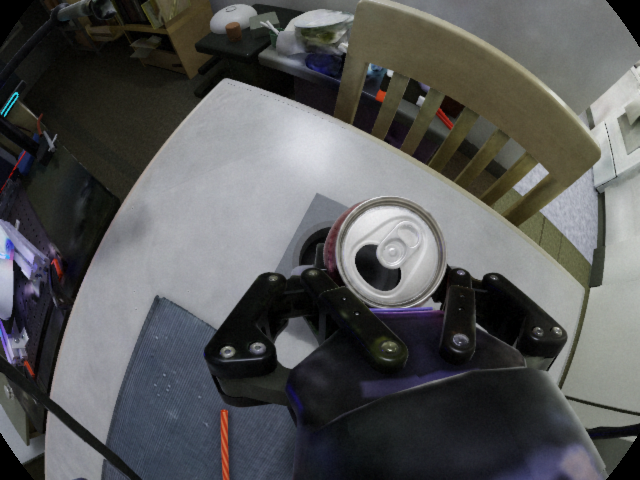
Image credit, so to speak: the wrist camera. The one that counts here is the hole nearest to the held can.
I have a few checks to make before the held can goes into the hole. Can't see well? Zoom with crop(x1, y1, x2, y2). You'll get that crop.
crop(220, 150, 430, 360)
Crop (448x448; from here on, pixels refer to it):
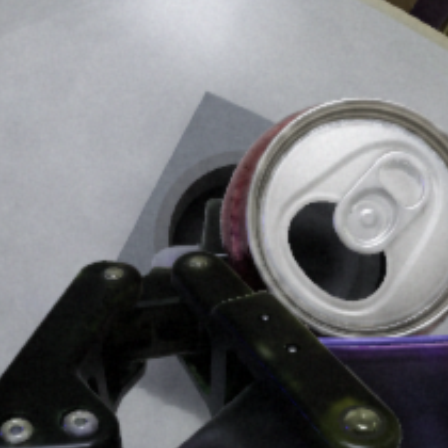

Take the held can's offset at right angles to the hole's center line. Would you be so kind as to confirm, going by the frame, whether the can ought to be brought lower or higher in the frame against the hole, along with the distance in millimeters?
Higher, 10.9 mm

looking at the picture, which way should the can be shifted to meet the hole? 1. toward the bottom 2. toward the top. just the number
2

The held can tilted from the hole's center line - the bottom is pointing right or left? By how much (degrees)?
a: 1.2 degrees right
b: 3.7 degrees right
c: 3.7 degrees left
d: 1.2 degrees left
b

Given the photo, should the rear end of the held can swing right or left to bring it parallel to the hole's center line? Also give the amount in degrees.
right, 3.7 degrees

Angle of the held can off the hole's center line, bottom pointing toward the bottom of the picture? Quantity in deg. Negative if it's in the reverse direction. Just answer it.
-1.8

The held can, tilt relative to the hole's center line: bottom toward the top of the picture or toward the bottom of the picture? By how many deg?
up, 1.8 degrees

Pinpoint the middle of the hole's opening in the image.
[245, 237]

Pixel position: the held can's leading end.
[304, 261]

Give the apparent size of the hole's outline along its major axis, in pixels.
153 px

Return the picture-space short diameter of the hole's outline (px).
149 px

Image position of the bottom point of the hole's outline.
[246, 314]

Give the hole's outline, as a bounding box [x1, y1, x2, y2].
[168, 163, 320, 314]

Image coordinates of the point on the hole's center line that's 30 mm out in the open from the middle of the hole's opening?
[252, 225]

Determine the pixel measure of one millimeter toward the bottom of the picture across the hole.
2.3

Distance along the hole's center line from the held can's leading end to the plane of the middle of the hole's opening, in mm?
Can't tell exactly from nearly end-on: about 0 to 8 mm. A look from the side would help.

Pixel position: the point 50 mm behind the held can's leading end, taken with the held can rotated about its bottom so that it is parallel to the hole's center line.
[331, 245]

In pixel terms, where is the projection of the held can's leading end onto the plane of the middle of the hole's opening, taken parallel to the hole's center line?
[302, 261]
